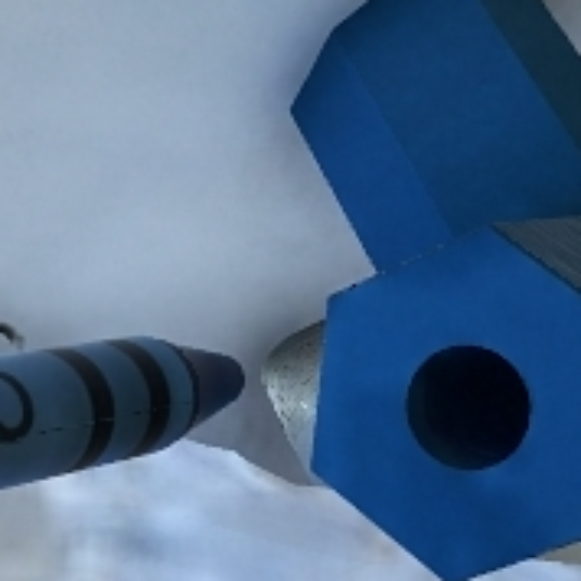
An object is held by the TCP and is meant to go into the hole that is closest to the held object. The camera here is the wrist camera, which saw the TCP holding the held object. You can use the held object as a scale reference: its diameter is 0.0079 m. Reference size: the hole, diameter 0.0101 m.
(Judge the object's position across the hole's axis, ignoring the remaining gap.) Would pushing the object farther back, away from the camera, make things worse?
Yes

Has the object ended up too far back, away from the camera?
Yes

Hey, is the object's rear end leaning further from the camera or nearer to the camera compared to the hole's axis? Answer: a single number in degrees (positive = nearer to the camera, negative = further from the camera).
-0.9
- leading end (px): (224, 378)
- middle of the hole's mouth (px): (467, 407)
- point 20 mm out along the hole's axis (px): (372, 434)
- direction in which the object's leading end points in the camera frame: [0.60, -0.08, 0.79]
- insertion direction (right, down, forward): [0.59, -0.08, 0.80]
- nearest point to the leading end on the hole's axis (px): (321, 448)
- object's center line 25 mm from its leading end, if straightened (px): (46, 413)
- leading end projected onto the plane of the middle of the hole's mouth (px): (380, 348)
